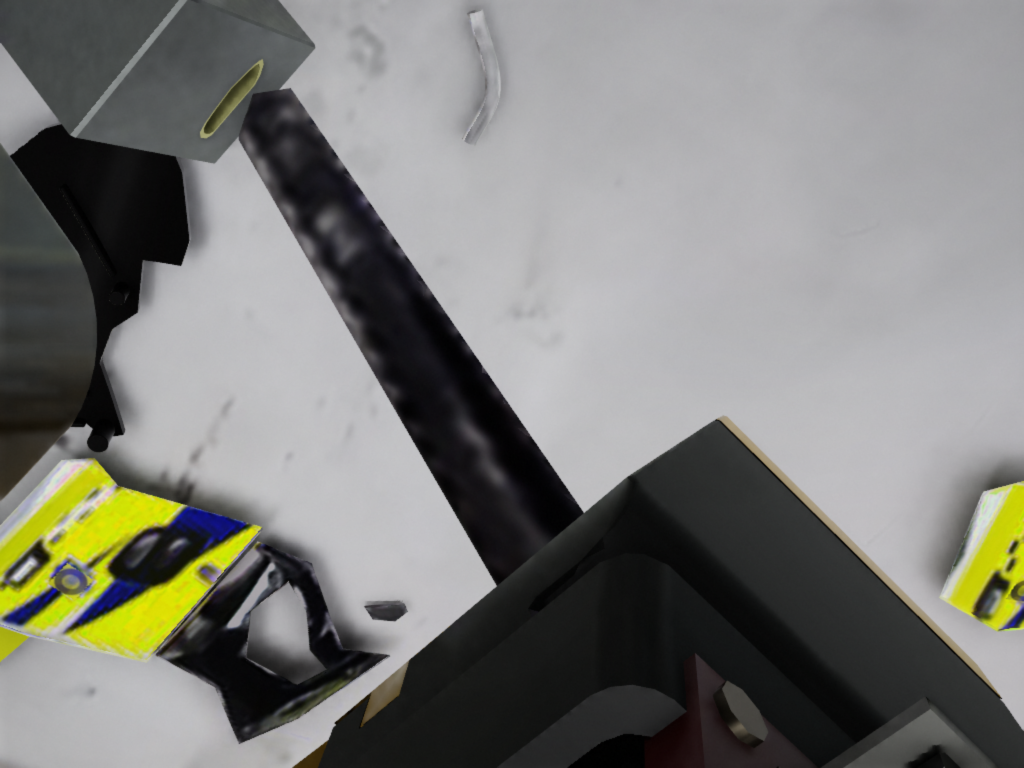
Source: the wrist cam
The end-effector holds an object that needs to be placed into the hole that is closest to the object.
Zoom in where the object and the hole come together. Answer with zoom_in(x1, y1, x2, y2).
zoom_in(130, 0, 480, 350)
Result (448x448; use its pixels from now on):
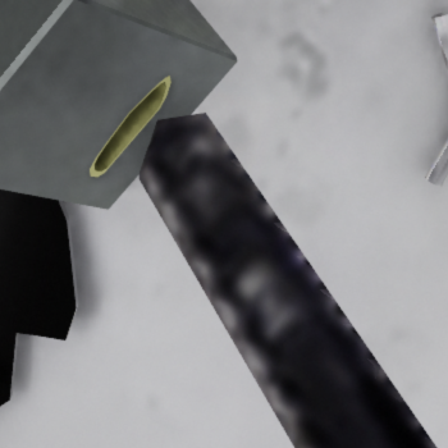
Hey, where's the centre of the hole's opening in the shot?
x=130, y=127
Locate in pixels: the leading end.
x=156, y=126
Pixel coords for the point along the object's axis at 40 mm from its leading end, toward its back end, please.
x=329, y=394
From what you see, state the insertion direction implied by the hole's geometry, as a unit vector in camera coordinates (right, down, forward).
[-0.61, -0.76, 0.21]
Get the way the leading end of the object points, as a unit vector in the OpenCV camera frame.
[-0.52, -0.76, 0.38]
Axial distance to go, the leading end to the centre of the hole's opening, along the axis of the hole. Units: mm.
3.9 mm
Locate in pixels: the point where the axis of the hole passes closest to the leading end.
x=150, y=151
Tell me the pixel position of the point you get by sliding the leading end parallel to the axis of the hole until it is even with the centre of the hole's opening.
x=136, y=101
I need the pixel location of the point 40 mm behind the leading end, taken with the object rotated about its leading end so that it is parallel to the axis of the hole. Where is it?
x=373, y=398
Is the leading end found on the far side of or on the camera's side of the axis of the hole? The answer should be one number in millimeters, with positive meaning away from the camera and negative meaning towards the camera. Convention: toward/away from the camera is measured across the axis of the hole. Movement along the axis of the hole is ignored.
-3.6
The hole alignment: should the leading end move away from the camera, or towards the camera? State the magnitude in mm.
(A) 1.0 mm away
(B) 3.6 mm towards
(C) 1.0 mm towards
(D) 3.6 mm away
D
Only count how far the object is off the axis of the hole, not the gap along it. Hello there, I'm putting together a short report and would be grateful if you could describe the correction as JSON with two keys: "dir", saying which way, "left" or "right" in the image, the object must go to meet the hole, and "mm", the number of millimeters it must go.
{"dir": "left", "mm": 2.3}
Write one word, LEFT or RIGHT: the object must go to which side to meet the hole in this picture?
LEFT
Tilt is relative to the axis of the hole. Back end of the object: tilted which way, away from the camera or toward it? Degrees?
Toward the camera, 10.7°
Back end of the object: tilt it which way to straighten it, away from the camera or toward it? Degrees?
Away from the camera, 10.7°
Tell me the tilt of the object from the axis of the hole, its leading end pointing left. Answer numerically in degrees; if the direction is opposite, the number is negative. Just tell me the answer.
-4.7
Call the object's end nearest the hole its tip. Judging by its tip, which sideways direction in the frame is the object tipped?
Right
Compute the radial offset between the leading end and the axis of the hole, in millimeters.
4.2 mm
